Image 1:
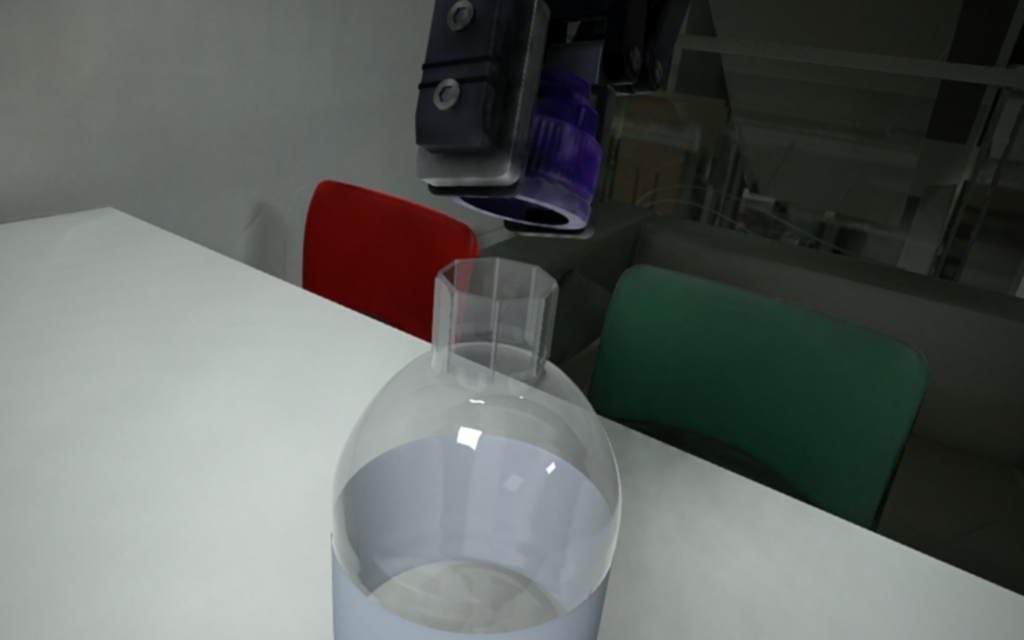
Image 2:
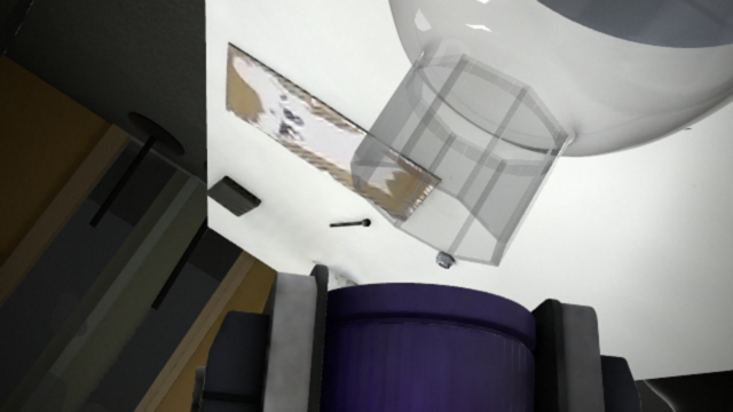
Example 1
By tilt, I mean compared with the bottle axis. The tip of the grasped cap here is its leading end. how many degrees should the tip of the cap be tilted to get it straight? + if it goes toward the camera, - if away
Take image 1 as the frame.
-26°
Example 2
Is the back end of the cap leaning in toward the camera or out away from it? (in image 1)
away
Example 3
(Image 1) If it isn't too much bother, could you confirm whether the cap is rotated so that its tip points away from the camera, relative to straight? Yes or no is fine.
No
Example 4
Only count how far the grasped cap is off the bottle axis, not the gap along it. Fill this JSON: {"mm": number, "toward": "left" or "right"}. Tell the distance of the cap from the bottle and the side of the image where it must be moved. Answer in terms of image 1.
{"mm": 1.9, "toward": "left"}
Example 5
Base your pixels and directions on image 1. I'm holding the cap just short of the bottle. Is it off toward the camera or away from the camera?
It's off away from the camera.
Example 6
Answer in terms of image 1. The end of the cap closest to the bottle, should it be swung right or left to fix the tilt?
It should be swung right.
